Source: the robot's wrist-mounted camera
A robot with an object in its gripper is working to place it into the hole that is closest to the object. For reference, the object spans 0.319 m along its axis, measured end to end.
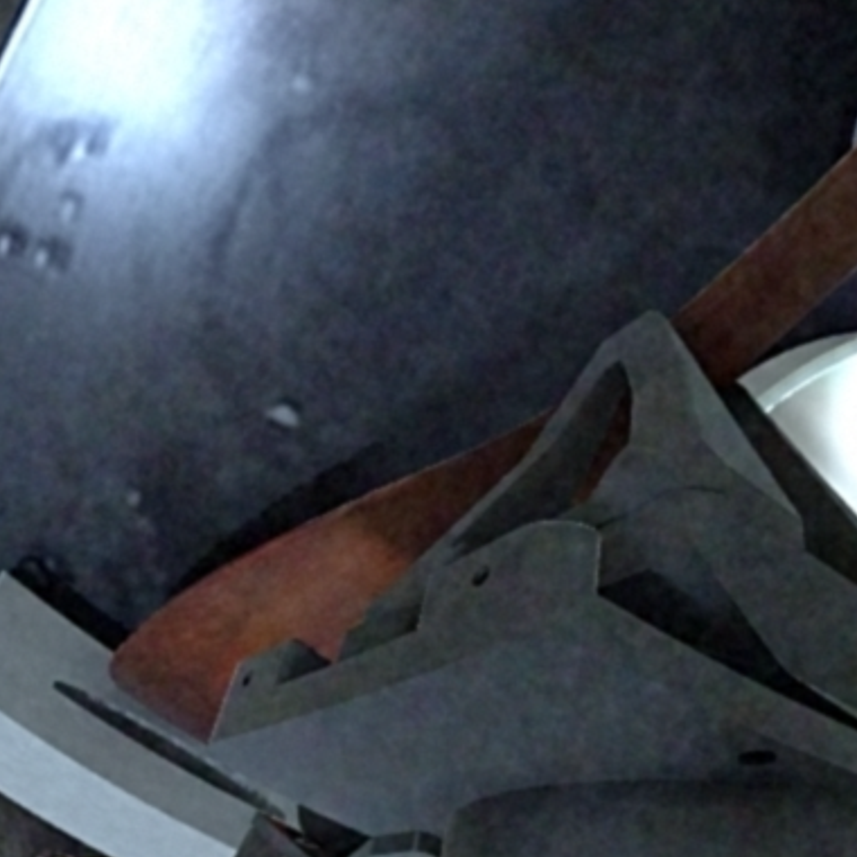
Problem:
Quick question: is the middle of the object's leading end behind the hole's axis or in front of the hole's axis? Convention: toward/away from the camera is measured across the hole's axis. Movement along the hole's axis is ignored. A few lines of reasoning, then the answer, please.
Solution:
Leading end at [202, 742], hole at [174, 750]
Gap along the axis ≈ 8.6 mm
Pushed straight in, it lands at [188, 751]
Its miss has a component of 10.6 px away from the viewer
Scale that way ≈ 2.53 px/mm
Offset = 10.6 / 2.53 = 4.2 mm
Answer: behind
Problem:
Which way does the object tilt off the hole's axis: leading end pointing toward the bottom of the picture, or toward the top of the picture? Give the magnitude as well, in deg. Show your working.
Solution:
Leading end at [202, 742]
50 mm back along its center line: [298, 677]
If it were straight, that would be at [300, 679]
The difference has a component of 2.8 px toward the top of the picture
At about 4.06 px/mm, that's 2.8 / 4.06 = 0.7 mm
Its back end leans asin(0.7 / 50) = 1° that way, so its leading end points toward the bottom of the picture
Answer: down, 1°
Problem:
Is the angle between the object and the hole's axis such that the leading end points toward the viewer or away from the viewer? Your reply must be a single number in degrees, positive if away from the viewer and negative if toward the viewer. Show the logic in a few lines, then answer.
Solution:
If it were straight, the object would be seen about 38° from end-on
It's seen about 39° from end-on
Its back end leans 39 - 38 = 1° away from the viewer, so its leading end points toward the viewer
Answer: -1
